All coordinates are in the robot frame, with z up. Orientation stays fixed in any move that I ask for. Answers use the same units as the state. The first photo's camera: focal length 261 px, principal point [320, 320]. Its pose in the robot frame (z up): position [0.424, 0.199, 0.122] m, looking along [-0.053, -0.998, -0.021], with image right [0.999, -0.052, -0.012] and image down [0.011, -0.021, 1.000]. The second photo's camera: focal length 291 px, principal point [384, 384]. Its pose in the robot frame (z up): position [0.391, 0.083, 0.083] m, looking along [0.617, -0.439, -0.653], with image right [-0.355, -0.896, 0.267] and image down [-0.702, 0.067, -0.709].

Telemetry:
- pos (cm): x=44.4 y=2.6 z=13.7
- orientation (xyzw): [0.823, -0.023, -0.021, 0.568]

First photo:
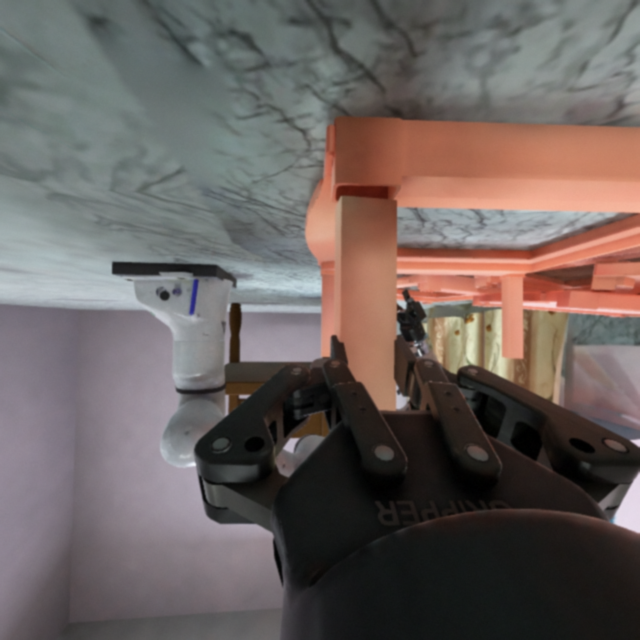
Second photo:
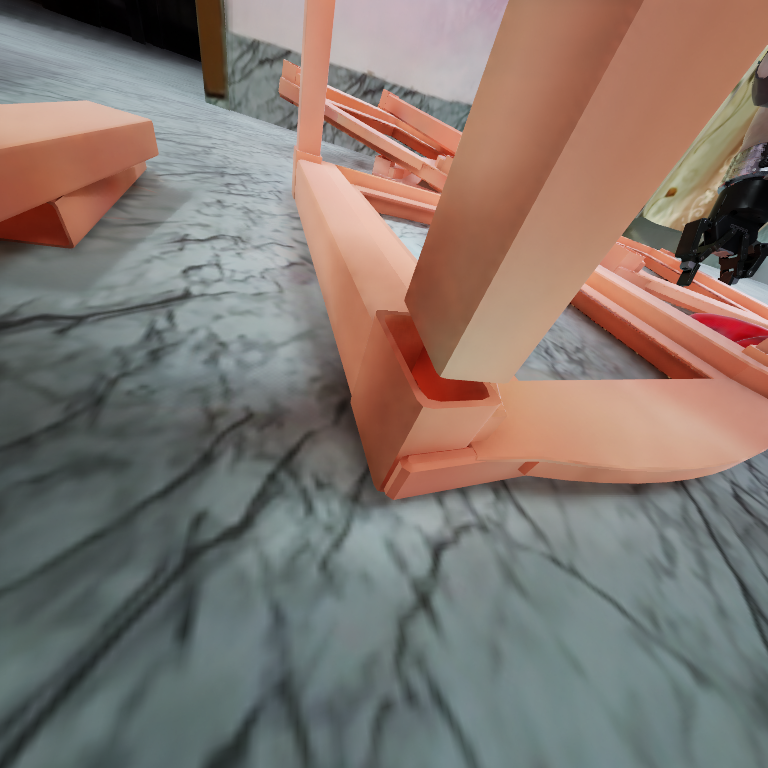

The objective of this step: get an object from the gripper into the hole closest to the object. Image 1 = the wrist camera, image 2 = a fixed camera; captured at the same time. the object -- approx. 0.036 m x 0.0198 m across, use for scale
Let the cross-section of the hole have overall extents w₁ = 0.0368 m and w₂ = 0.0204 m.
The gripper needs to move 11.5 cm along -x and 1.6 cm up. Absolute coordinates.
x=32.9 y=2.6 z=15.3
